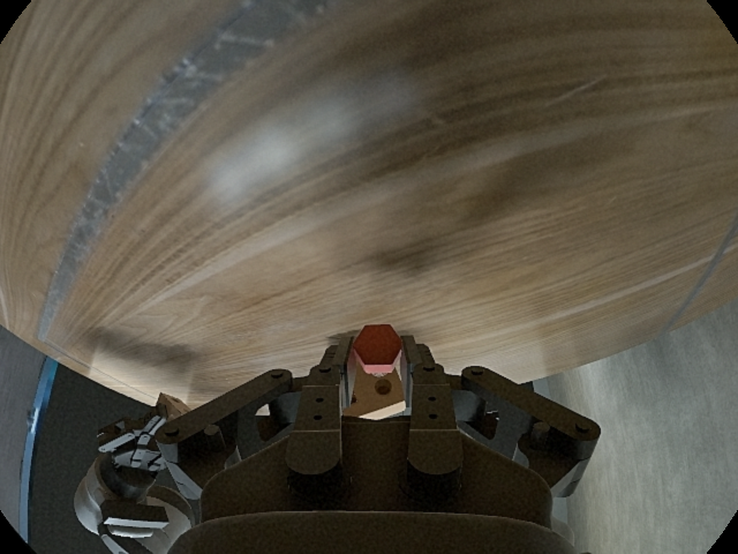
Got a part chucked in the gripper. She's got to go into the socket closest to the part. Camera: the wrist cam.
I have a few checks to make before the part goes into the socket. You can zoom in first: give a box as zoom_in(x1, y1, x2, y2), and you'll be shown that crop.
zoom_in(320, 300, 440, 420)
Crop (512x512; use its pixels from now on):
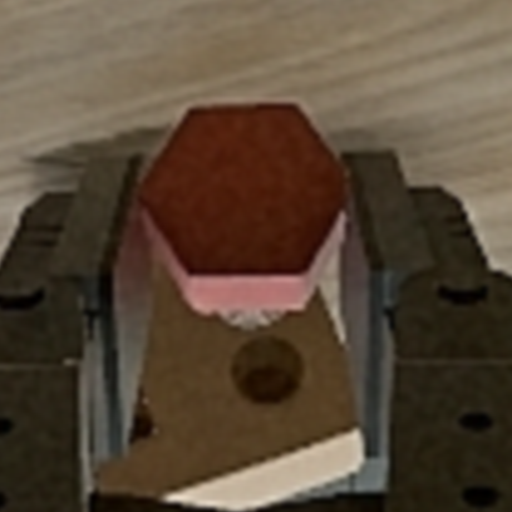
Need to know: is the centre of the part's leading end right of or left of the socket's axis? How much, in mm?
left, 2.6 mm
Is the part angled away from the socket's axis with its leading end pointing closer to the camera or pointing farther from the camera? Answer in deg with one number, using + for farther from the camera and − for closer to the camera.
0
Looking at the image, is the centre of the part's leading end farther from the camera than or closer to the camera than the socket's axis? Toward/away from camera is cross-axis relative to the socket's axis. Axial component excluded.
closer
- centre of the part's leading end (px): x=250, y=286
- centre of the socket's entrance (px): x=267, y=370
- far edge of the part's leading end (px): x=251, y=245
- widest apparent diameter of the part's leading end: 89 px
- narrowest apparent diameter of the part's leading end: 82 px
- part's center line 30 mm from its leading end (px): x=246, y=200
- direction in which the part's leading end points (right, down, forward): [0.05, 0.60, 0.80]
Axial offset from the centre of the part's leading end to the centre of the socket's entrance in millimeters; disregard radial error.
Can't tell exactly at this size: probably 39 to 64 mm. A closer look would help.
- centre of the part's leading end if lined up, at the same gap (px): x=269, y=260
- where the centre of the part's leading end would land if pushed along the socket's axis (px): x=253, y=391
